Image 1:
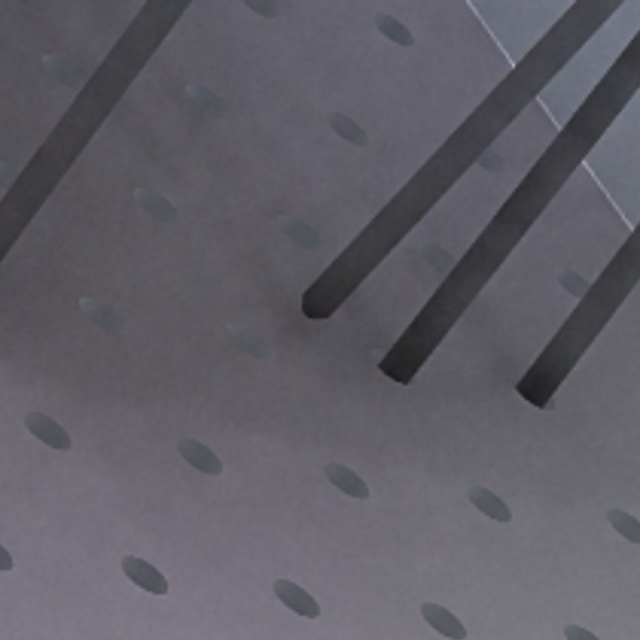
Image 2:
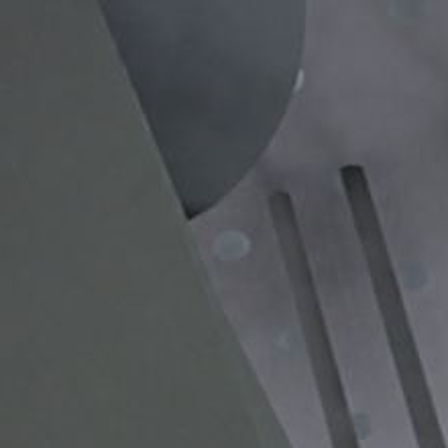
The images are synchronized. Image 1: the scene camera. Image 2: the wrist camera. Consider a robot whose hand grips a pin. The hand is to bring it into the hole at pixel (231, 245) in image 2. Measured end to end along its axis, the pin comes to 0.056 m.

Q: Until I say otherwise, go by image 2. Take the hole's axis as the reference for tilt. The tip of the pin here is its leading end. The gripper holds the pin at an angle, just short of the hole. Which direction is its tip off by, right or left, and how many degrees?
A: Left, 2 degrees
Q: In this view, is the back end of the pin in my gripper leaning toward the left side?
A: No
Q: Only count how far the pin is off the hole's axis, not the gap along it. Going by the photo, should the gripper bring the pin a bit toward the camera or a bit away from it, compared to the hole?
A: A bit away from the camera, 4.0 mm.
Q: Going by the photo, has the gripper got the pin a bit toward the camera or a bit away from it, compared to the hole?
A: A bit toward the camera, 4.0 mm.
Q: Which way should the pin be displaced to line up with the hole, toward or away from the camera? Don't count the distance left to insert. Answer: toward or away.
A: away
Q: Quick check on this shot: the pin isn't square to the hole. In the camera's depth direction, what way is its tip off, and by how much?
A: Toward the camera, 7°
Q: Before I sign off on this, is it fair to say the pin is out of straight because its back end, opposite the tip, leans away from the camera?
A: Yes
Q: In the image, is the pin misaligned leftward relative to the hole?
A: No
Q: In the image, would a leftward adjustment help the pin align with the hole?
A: Yes
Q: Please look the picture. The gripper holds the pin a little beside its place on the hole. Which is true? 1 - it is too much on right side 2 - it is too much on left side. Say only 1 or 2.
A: 1
